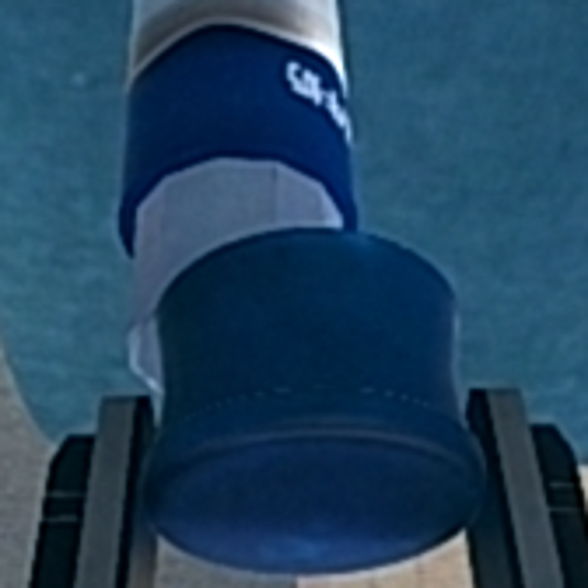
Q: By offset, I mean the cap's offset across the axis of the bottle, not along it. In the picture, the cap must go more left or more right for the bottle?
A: More left

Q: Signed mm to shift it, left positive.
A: 11 mm

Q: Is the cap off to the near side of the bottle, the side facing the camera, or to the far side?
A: near

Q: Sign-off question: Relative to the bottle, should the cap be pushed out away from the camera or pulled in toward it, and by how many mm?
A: Out away from the camera, 20 mm
